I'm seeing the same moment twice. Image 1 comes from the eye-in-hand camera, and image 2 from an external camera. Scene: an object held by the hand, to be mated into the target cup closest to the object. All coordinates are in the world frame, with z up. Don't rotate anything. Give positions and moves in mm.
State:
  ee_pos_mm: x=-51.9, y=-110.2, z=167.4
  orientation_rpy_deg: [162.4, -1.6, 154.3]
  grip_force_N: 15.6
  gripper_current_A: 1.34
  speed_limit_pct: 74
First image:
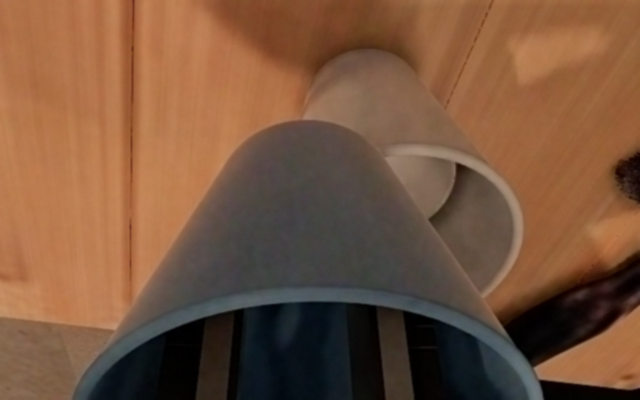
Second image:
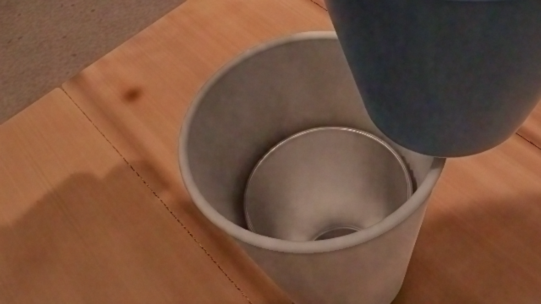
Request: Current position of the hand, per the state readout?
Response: x=-51.9, y=-110.2, z=167.4
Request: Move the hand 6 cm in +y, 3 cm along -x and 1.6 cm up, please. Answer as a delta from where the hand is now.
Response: x=-30.0, y=60.0, z=16.0
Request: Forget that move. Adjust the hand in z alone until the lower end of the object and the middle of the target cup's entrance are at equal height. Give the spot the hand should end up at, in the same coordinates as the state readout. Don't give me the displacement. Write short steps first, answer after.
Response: Now at x=-51.9, y=-110.2, z=167.4
Move by x=0.0, y=0.0, z=-4.8
x: -51.9 + 0.0 = -51.9
y: -110.2 + 0.0 = -110.2
z: 167.4 - 4.8 = 162.6
Answer: x=-51.9, y=-110.2, z=162.6
